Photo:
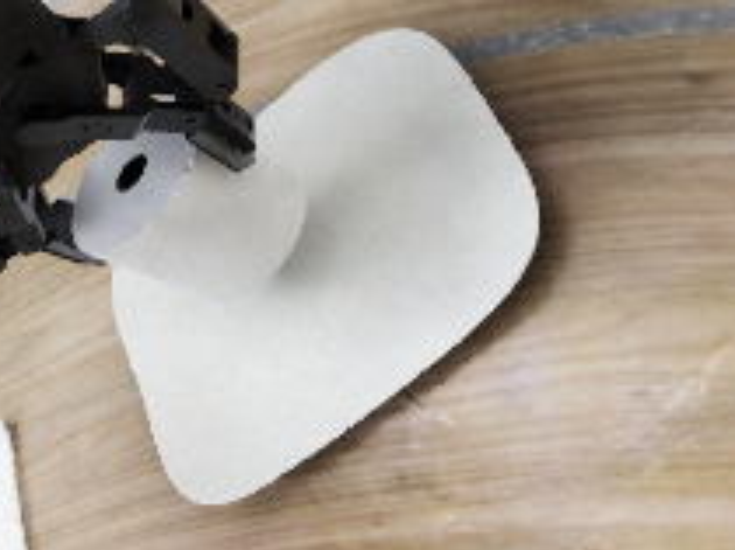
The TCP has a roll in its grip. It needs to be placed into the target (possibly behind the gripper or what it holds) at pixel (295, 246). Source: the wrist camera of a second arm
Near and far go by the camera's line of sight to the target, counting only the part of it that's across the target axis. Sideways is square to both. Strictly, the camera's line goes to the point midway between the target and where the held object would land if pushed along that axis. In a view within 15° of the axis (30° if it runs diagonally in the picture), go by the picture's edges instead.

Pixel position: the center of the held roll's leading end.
(244, 234)
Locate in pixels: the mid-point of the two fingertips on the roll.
(175, 199)
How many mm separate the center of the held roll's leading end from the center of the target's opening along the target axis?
Hard to tell from this far: roughly 0 to 36 mm. A closer look would help.
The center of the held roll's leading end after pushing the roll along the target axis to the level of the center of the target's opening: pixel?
(265, 247)
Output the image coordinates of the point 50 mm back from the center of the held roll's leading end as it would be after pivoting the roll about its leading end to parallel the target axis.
(178, 194)
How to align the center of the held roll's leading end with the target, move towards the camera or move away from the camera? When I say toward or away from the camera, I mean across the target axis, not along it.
towards
